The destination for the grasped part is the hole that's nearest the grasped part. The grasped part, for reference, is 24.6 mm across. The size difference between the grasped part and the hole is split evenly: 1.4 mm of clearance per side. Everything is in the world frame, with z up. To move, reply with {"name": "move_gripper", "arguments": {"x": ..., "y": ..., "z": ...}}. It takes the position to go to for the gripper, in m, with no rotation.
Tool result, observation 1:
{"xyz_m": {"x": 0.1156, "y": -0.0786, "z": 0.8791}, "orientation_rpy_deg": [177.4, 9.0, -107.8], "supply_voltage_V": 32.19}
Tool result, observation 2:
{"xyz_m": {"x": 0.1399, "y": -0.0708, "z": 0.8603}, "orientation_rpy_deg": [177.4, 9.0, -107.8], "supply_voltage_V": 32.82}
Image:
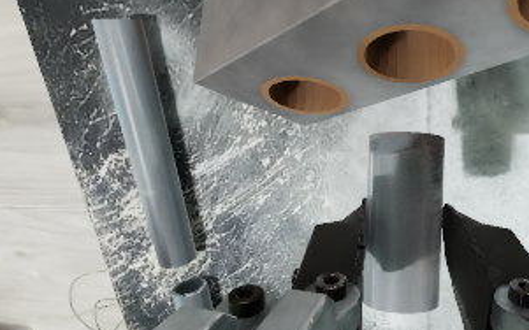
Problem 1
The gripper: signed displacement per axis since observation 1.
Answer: {"x": 0.0243, "y": 0.0078, "z": -0.0188}

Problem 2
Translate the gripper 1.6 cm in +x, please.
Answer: {"name": "move_gripper", "arguments": {"x": 0.1559, "y": -0.0708, "z": 0.8603}}
